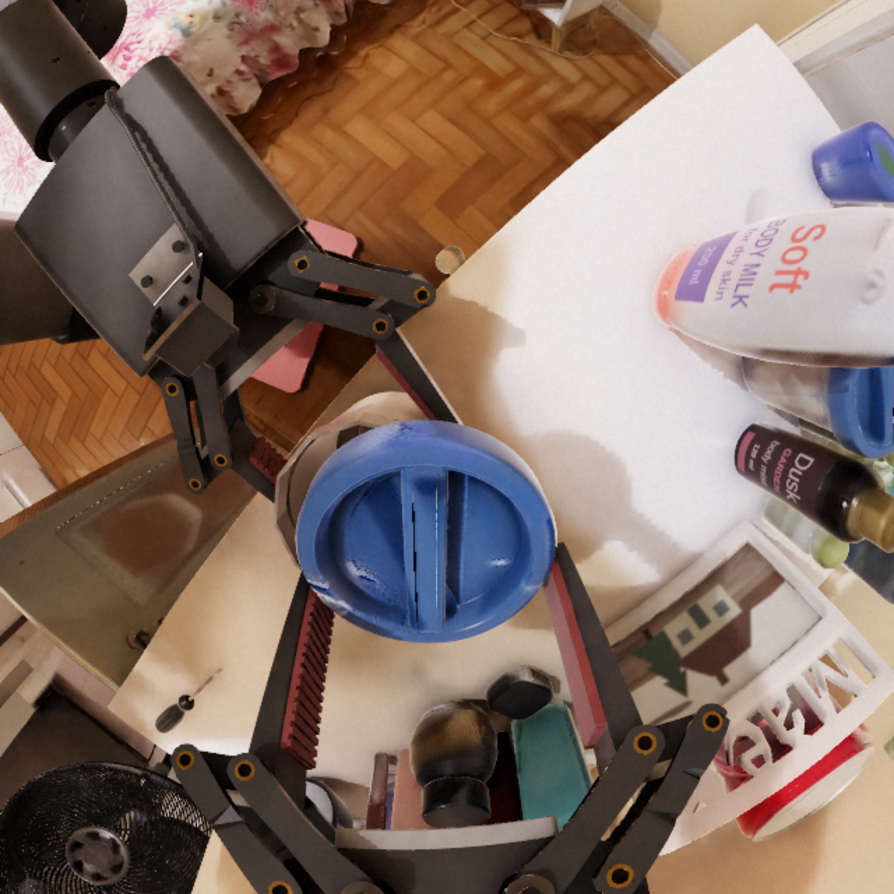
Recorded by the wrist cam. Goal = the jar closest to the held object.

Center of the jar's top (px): (368, 521)
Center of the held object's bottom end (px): (425, 530)
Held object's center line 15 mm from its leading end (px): (425, 558)
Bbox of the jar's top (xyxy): [273, 422, 470, 602]
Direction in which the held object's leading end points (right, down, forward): [-0.04, -0.44, 0.90]
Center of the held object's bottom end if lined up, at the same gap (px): (365, 532)
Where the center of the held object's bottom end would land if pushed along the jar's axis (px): (425, 520)
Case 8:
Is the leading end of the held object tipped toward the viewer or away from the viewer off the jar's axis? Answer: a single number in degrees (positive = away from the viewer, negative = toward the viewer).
-9
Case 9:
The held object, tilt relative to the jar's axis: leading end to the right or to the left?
Left
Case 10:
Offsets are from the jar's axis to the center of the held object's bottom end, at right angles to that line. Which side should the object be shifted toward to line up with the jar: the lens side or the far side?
the far side
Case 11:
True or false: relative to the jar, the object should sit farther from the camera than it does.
True
